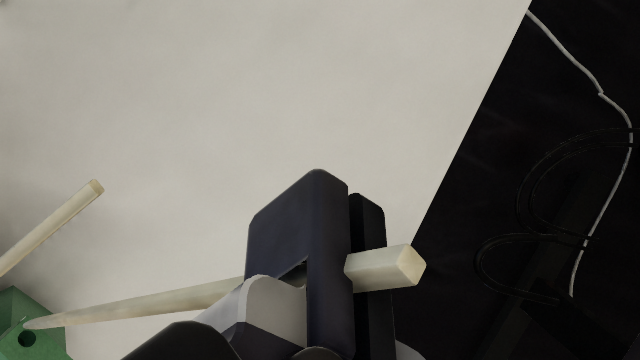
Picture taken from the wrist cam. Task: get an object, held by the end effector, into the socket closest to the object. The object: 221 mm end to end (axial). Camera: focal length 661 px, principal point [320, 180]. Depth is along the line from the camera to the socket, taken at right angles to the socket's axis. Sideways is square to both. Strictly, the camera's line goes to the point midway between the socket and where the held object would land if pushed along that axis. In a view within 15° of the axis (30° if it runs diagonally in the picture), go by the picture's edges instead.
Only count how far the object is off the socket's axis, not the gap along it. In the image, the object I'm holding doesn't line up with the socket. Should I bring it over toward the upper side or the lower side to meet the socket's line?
lower

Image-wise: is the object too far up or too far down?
Too far up

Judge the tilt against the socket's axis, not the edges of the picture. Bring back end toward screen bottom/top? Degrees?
Toward screen top, 6°

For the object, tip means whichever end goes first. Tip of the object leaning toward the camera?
No

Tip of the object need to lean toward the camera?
Yes
